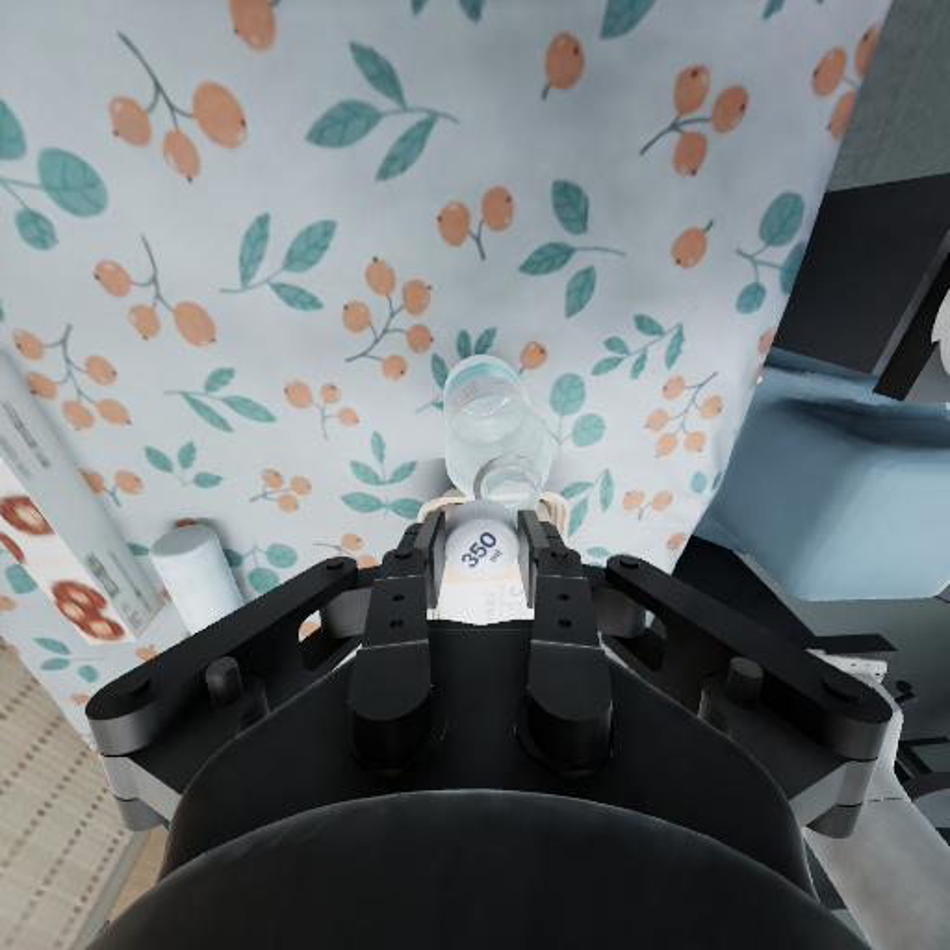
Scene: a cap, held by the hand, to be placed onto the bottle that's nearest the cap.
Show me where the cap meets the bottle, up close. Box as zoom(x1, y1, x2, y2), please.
zoom(400, 400, 590, 590)
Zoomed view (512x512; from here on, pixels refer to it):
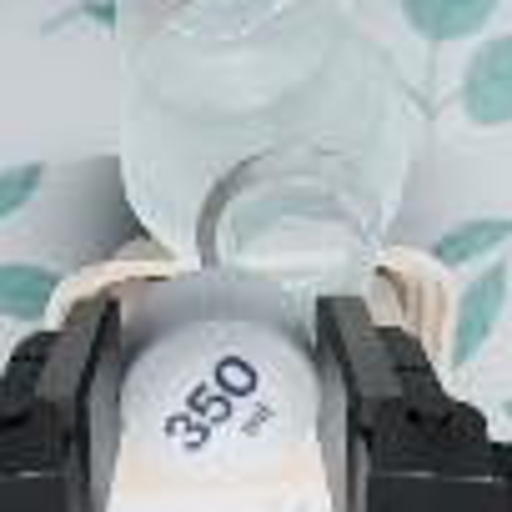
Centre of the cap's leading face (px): [215, 345]
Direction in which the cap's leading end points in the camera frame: [-0.04, -0.48, 0.88]
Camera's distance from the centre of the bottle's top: 16.9 cm
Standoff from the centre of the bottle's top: 8 mm
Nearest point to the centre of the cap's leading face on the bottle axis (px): [310, 310]
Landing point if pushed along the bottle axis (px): [211, 314]
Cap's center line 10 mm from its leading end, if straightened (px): [221, 387]

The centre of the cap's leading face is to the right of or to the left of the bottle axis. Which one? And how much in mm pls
Left, 16 mm

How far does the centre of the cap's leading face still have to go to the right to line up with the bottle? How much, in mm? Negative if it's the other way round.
16

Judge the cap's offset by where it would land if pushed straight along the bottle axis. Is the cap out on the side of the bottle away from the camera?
Yes

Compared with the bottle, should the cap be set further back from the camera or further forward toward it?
Further forward

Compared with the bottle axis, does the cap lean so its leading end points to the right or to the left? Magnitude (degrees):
Right, 2°
